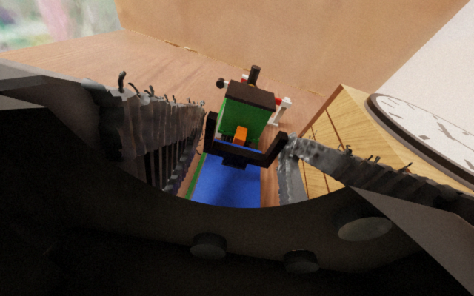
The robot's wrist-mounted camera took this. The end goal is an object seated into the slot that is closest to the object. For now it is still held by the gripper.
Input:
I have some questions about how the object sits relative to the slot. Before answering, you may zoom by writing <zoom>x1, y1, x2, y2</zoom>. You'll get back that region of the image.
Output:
<zoom>190, 130, 290, 230</zoom>
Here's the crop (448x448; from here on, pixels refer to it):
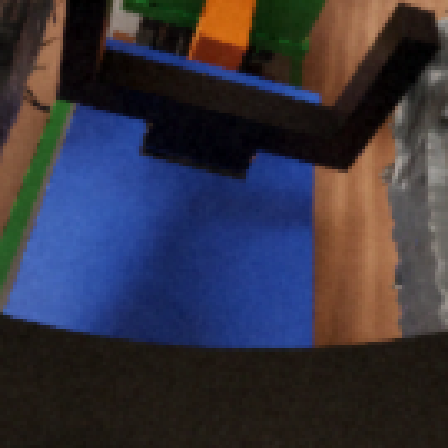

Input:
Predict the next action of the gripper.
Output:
Move the object 11.8 mm away from the camera. Then push it straight in.
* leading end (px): [196, 148]
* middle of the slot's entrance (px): [196, 145]
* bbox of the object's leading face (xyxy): [143, 121, 245, 176]
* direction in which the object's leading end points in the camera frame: [-0.24, 0.64, 0.72]
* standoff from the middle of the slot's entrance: 14.6 mm
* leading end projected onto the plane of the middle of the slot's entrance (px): [179, 187]
